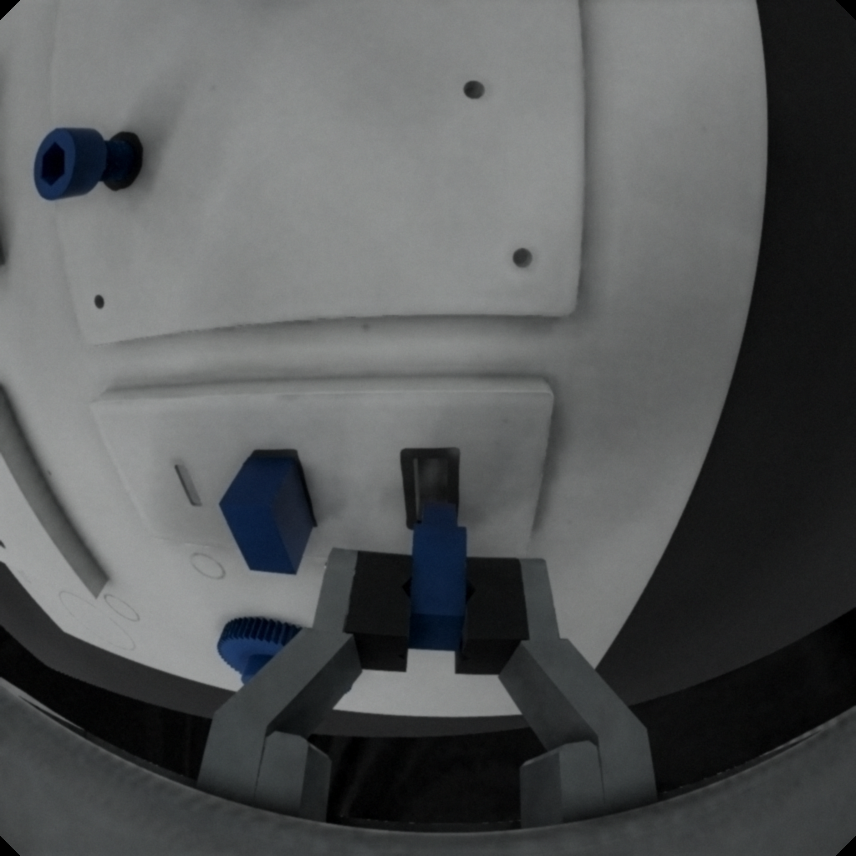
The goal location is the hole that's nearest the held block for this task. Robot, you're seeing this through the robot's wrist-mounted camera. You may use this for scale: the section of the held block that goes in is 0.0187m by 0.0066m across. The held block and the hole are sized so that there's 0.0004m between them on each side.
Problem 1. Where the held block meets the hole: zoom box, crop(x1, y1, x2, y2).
crop(240, 320, 600, 680)
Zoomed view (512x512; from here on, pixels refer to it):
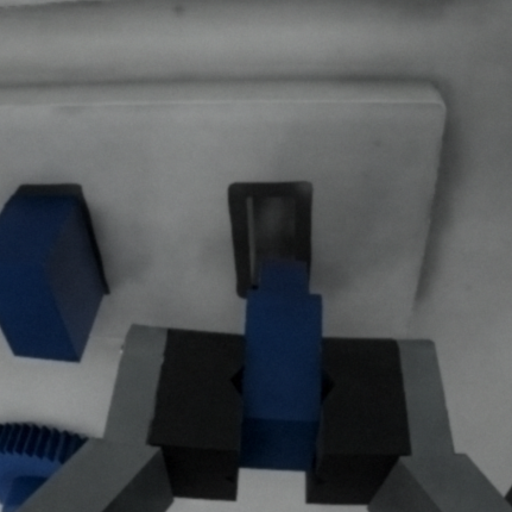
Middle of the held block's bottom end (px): (278, 310)
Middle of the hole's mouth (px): (271, 246)
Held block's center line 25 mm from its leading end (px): (277, 436)
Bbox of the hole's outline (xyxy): [245, 196, 295, 289]
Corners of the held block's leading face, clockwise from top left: (261, 258), (306, 261), (294, 356), (253, 353)
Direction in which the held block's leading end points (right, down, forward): [0.02, -0.38, 0.92]
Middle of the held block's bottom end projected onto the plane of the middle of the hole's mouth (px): (279, 270)
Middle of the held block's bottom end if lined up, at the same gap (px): (270, 285)
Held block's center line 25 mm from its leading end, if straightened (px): (273, 454)
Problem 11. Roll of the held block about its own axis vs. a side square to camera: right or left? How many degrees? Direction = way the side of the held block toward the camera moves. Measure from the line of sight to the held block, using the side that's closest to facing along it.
Right, 4°
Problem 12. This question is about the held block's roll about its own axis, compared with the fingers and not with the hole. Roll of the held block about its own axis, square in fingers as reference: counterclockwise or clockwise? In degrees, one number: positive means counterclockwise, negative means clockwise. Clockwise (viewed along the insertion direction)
0
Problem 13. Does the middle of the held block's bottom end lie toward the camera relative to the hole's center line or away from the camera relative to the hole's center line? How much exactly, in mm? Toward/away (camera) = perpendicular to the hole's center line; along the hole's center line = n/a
Away, 5.3 mm
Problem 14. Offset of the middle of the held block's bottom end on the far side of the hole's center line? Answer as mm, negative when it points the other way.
5.3
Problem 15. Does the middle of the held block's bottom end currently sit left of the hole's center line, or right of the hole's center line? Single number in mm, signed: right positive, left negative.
1.4
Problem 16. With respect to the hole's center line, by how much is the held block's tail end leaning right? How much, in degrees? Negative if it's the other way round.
1
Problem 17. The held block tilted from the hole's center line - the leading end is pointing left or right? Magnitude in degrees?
Left, 1°
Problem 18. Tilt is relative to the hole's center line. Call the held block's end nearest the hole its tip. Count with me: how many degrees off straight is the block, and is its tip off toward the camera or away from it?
9 degrees, away from the camera.
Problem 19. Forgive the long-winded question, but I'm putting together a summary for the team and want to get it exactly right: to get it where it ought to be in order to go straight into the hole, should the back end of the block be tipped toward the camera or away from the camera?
Away
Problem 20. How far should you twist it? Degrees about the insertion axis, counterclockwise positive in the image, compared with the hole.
+5
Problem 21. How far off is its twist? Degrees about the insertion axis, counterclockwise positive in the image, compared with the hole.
-5
